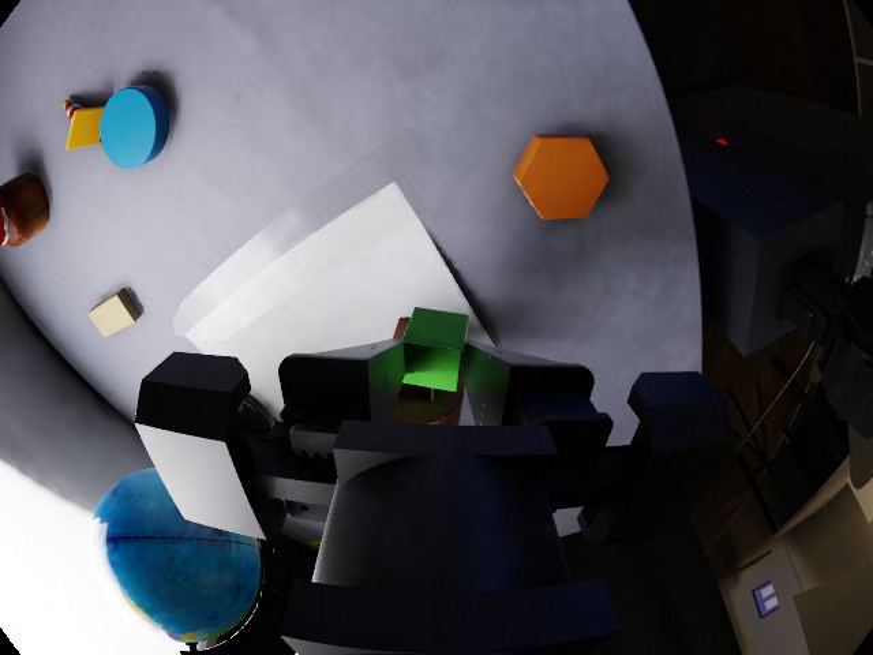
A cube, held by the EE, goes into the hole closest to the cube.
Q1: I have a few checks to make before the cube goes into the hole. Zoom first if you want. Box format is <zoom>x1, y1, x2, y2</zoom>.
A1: <zoom>340, 240, 560, 460</zoom>
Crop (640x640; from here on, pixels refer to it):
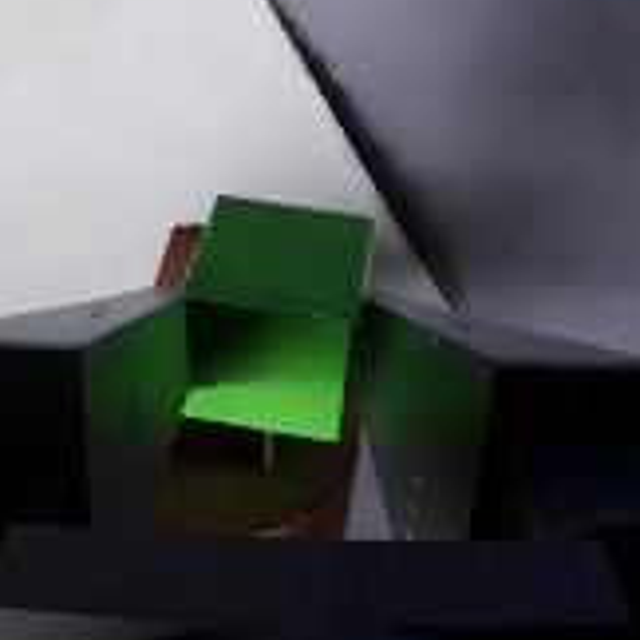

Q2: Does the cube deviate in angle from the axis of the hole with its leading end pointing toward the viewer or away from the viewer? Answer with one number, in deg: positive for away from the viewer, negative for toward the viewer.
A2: +2

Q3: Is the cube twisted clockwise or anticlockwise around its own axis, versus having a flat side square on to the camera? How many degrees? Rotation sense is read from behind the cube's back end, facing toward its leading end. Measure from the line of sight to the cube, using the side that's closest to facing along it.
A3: 8° clockwise

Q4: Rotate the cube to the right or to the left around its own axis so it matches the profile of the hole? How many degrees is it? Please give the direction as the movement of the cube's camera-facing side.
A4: 11° right

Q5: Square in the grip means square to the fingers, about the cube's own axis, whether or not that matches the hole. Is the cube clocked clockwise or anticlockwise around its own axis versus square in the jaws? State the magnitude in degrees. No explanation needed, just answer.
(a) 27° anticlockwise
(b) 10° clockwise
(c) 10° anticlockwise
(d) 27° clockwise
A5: b

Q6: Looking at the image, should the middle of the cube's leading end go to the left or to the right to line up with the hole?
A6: left

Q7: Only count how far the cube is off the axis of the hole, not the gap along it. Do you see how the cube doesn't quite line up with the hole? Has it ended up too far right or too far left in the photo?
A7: It's ended up too far right.

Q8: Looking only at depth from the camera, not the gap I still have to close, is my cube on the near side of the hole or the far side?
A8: It's on the near side.

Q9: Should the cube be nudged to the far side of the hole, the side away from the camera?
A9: Yes

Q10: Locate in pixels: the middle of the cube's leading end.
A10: x=273, y=373

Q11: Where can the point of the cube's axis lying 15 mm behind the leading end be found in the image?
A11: x=277, y=309

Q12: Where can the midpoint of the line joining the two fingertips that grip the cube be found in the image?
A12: x=280, y=306

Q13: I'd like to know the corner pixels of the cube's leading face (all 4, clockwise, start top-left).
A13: x=215, y=311, x=359, y=334, x=339, y=444, x=179, y=416

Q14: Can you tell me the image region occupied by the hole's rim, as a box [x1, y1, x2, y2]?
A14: [104, 349, 271, 466]

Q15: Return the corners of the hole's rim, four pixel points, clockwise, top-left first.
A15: x=118, y=349, x=268, y=353, x=271, y=466, x=104, y=461

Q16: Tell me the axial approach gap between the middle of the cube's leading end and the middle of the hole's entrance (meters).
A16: 0.012

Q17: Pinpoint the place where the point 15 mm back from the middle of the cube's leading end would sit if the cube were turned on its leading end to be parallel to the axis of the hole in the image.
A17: x=277, y=307

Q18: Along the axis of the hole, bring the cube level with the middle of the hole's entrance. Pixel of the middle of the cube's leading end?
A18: x=270, y=423
